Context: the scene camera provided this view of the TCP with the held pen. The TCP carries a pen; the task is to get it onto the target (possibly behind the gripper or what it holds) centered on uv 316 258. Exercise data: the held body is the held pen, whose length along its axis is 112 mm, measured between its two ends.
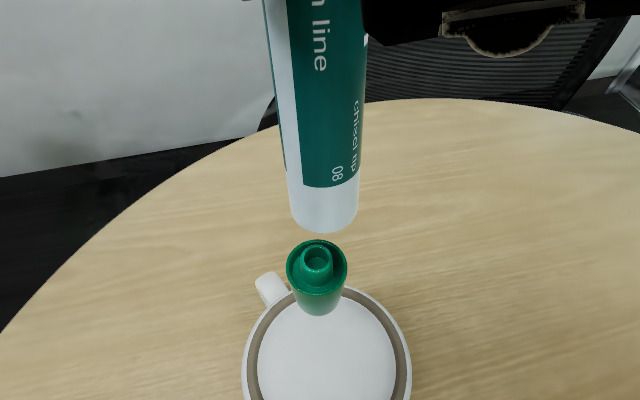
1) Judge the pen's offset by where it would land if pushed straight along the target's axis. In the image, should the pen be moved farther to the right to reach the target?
No
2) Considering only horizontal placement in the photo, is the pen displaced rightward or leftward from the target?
It's displaced rightward.
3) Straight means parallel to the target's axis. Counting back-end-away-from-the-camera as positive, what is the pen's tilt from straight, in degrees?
4 degrees
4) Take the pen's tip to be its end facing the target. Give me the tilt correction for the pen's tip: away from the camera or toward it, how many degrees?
Away from the camera, 4°
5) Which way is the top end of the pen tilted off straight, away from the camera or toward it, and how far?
Away from the camera, 4 degrees
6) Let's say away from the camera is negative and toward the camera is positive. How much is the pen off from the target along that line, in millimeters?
-8 mm
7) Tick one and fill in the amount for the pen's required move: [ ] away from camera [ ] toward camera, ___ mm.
Toward camera, 8 mm
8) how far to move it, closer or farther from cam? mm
closer, 8 mm
